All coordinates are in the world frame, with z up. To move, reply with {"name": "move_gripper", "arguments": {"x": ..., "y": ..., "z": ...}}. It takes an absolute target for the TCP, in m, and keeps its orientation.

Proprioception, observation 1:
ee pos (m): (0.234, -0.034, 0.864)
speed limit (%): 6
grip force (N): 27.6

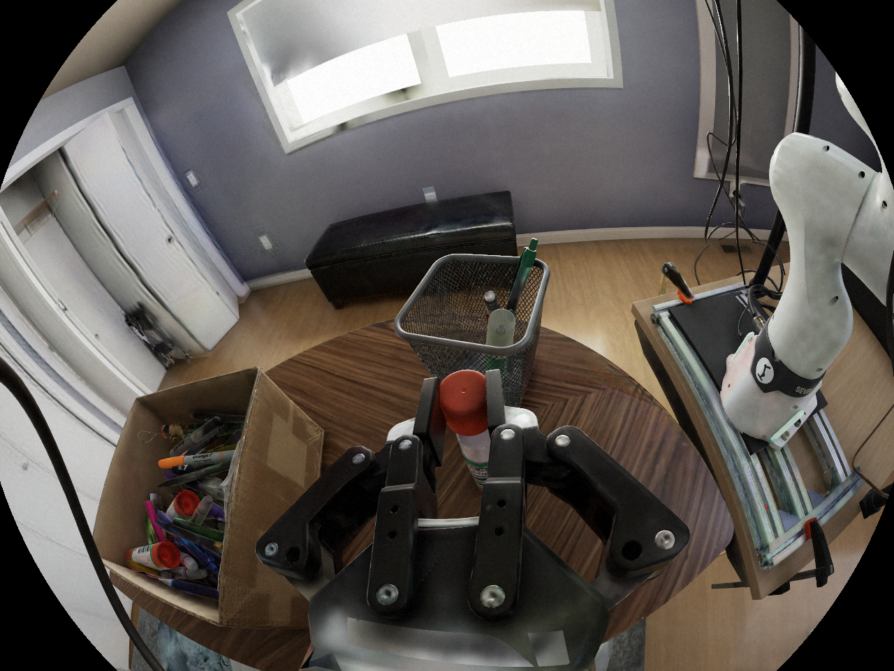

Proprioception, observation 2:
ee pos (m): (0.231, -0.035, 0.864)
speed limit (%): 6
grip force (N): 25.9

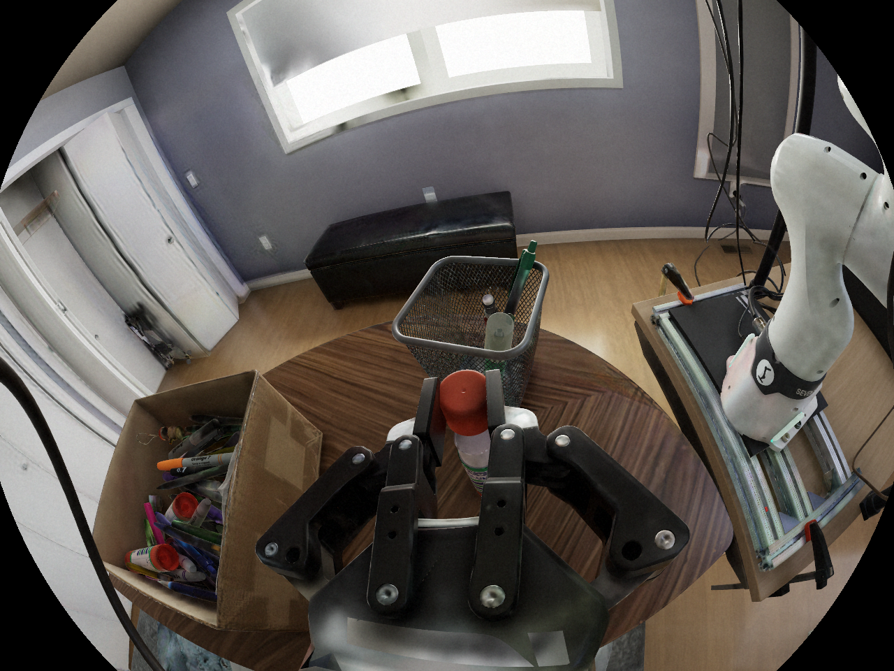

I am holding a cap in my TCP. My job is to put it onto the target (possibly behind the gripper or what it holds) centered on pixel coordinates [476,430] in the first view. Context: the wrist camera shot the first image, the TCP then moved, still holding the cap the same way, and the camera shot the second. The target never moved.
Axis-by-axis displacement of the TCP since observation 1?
(-0.003, -0.001, 0.000)
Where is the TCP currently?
(0.231, -0.035, 0.864)
